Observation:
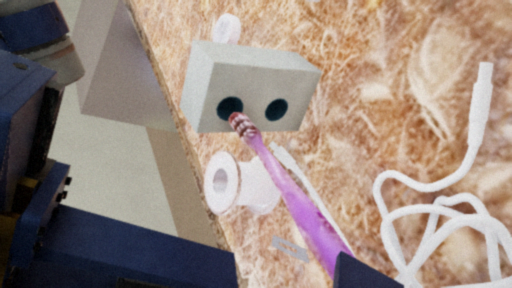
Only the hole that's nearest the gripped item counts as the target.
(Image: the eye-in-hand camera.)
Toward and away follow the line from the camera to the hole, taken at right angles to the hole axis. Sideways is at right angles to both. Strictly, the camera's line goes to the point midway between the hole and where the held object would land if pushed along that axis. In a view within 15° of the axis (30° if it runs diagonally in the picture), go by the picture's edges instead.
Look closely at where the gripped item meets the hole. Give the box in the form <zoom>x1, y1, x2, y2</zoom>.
<zoom>190, 60, 290, 160</zoom>
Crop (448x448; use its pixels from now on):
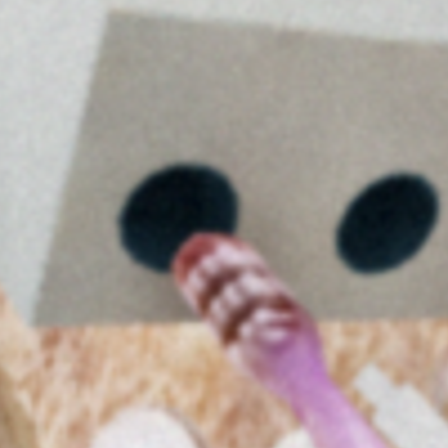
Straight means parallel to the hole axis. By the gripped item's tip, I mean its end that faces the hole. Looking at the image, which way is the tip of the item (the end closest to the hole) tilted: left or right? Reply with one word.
right
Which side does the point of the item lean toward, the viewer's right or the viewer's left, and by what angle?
The viewer's right, 2°
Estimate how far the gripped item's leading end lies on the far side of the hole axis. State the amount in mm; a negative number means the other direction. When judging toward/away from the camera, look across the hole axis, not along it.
4.8
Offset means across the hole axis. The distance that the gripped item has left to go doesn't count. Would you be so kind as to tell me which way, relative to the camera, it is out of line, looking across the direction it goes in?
Away from the camera
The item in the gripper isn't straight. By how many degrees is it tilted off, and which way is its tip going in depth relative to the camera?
3°, tip away from the camera
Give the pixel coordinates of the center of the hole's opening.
(180, 220)
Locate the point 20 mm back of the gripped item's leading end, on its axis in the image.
(255, 322)
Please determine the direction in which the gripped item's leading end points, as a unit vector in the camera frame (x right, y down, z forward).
[-0.40, -0.56, 0.72]
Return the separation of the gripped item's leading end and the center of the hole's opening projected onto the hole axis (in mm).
3.5
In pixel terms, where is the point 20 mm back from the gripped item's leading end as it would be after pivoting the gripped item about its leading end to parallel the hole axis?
(263, 323)
